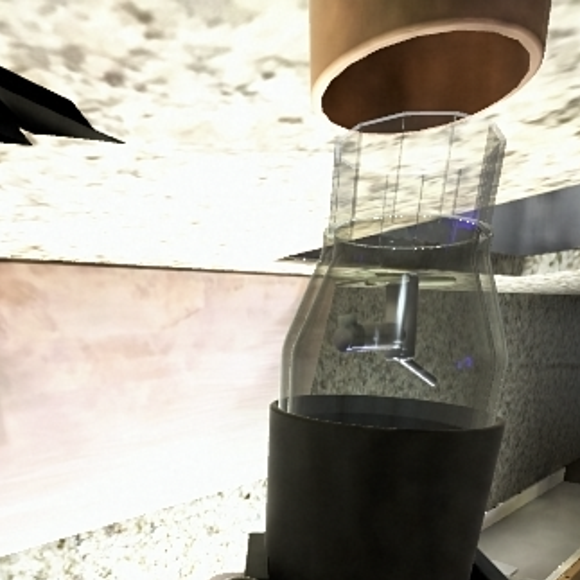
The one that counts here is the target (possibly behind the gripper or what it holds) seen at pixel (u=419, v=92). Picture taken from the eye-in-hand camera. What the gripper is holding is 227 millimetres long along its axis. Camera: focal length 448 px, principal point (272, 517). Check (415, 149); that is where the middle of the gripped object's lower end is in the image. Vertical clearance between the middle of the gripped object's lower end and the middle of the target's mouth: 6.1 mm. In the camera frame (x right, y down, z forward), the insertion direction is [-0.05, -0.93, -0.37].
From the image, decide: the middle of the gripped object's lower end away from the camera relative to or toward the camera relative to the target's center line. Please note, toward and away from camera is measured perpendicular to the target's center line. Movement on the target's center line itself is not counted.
Away
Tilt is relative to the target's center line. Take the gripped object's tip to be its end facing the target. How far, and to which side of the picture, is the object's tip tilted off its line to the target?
5° to the right
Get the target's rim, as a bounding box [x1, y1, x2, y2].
[321, 29, 530, 133]
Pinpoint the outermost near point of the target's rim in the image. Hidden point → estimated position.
(422, 34)
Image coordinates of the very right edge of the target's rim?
(528, 71)
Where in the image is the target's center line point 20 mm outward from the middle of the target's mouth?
(412, 202)
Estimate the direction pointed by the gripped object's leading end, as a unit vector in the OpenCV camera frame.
[0.04, -0.93, -0.38]
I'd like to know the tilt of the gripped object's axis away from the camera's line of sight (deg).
73 degrees
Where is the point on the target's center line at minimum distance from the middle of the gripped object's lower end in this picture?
(417, 127)
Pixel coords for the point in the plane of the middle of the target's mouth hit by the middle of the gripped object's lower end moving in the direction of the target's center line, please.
(417, 117)
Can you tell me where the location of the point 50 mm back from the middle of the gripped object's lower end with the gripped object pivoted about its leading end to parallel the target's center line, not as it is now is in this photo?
(404, 363)
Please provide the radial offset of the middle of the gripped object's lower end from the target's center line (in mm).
13.2 mm
